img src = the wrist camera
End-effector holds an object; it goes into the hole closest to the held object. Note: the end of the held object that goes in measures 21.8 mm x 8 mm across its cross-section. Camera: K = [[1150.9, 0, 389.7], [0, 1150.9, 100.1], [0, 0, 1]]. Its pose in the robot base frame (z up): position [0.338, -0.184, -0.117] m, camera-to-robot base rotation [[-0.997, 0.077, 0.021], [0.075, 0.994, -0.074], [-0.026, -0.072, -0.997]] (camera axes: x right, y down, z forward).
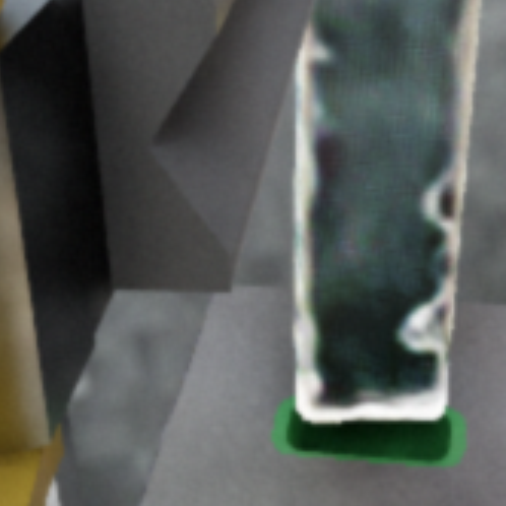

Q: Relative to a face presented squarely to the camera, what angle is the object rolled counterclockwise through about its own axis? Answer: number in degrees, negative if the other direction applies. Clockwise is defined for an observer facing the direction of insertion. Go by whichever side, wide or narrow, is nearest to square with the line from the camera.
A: 3
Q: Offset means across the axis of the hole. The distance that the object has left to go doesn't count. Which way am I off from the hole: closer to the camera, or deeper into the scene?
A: Deeper into the scene.
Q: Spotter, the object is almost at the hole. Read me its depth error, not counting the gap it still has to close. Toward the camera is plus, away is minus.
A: -2 mm
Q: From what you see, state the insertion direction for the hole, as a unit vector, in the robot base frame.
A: [0.10, 0.82, -0.56]
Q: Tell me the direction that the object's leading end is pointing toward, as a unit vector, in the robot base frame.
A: [0.11, 0.83, -0.55]
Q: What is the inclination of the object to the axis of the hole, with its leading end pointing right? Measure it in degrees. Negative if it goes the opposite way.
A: -1
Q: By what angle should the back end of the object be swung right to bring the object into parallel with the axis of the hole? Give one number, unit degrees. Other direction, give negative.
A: -1
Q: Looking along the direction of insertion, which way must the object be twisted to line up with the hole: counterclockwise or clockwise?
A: clockwise
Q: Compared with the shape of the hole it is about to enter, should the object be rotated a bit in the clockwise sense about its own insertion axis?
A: Yes
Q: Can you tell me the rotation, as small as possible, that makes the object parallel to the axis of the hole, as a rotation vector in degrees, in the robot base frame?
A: [-1, 1, 1]
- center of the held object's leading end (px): (370, 408)
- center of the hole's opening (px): (369, 430)
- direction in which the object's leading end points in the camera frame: [-0.03, 0.87, 0.49]
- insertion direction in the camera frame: [-0.02, 0.86, 0.50]
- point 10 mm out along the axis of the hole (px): (369, 378)
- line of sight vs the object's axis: 46 degrees
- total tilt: 1 degree
